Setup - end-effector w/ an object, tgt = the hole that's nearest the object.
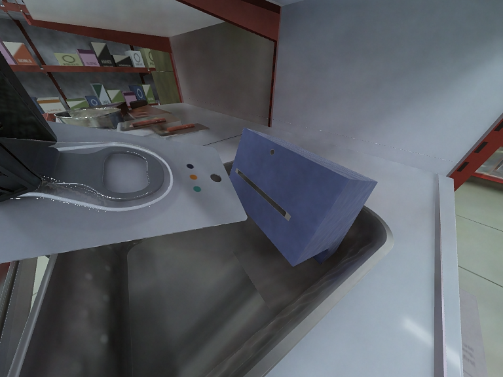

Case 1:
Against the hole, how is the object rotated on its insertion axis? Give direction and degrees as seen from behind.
Clockwise 19°
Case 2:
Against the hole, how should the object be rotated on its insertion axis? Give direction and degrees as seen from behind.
Anticlockwise 19°
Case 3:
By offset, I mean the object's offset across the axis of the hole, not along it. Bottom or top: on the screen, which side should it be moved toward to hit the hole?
bottom
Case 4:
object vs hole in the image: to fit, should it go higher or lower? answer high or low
low
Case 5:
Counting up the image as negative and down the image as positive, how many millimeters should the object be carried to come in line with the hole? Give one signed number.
+8.6 mm
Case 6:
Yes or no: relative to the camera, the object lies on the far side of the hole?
No
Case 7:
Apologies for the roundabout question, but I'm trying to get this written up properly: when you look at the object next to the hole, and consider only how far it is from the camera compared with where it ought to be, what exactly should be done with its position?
Move it farther from the camera
